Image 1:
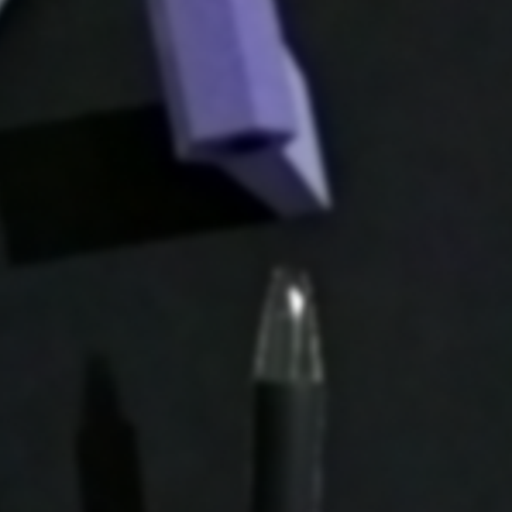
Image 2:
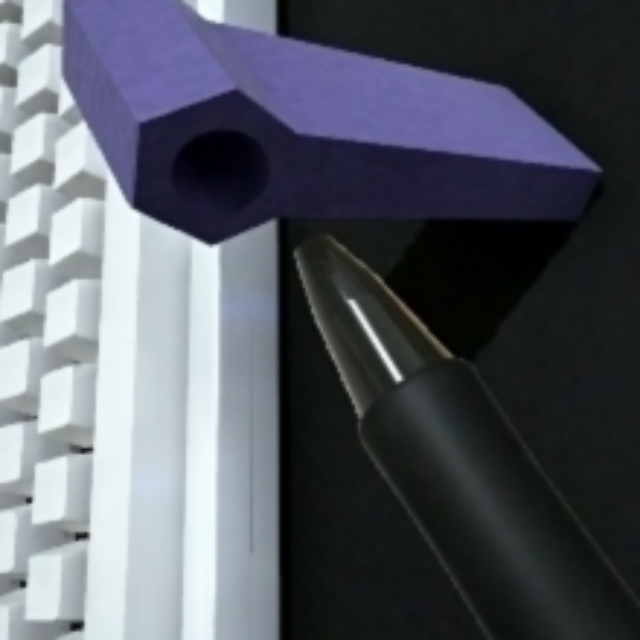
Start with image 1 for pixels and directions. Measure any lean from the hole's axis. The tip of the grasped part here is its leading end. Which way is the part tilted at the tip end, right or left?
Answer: Right

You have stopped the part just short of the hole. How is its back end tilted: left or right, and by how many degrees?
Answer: Left, 10°

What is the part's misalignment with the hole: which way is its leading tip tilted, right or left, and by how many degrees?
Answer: Right, 10 degrees

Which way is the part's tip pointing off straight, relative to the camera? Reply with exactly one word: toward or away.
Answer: toward

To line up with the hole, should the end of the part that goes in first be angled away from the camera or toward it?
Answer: away

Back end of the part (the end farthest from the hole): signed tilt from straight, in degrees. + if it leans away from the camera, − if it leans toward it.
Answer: 11°

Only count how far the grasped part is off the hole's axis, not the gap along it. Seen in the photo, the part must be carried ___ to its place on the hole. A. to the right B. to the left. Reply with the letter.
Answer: B
